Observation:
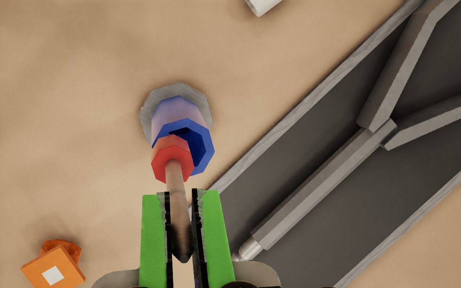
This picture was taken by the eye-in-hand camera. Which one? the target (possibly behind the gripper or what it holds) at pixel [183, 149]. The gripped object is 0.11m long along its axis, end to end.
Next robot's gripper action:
Move the gripped object 6.6 mm right. Then push it straight in.
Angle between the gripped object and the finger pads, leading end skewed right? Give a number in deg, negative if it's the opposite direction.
-0.5
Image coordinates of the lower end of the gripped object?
[171, 153]
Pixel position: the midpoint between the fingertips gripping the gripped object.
[180, 225]
